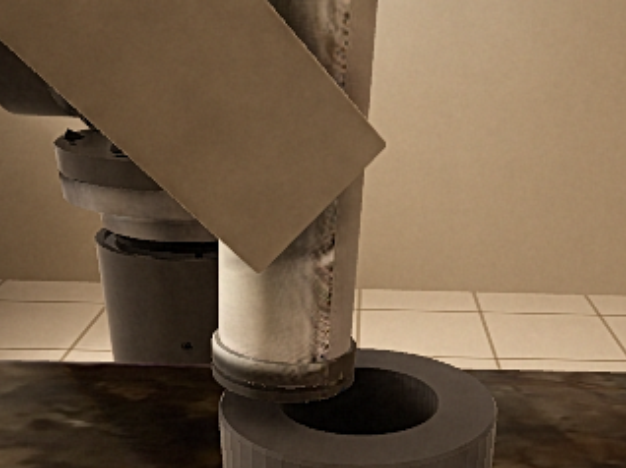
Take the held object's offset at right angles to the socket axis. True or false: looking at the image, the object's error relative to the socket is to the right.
False
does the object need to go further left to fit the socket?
no
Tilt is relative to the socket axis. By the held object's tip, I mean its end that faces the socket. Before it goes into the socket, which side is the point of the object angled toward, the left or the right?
It's angled toward the left.
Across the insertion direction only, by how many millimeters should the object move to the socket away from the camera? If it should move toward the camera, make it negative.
-3 mm
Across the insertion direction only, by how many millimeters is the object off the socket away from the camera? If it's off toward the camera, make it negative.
+3 mm
